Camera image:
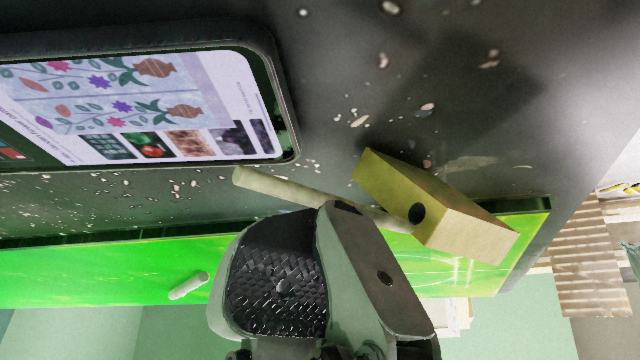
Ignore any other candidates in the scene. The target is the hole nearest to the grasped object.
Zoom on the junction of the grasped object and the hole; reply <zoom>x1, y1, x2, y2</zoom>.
<zoom>330, 200, 430, 300</zoom>
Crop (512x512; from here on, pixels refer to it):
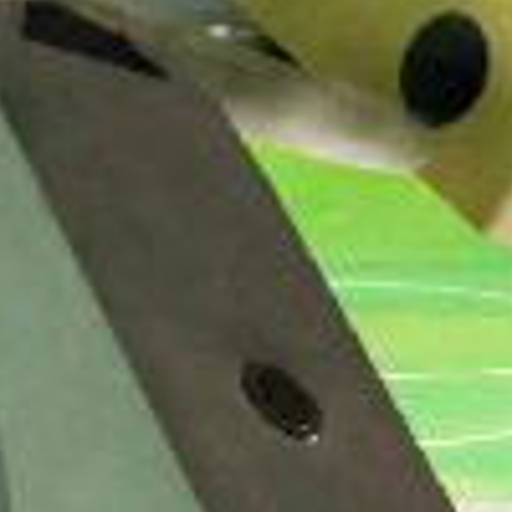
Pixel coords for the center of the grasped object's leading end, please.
(423,148)
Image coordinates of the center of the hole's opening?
(443,69)
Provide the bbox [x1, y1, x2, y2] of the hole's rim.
[403, 16, 486, 122]
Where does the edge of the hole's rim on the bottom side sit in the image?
(427,121)
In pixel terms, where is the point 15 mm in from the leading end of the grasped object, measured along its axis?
(273,102)
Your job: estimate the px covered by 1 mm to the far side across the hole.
10.0
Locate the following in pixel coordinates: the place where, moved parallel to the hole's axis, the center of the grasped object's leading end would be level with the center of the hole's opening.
(438,152)
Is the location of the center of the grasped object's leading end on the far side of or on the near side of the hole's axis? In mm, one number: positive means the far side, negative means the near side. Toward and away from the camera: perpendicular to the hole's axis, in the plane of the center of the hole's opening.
-2
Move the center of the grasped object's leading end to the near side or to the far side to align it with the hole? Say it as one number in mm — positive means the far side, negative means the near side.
2
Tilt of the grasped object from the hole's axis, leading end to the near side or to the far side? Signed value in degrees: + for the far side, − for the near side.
0
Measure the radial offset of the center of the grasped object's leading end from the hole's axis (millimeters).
6
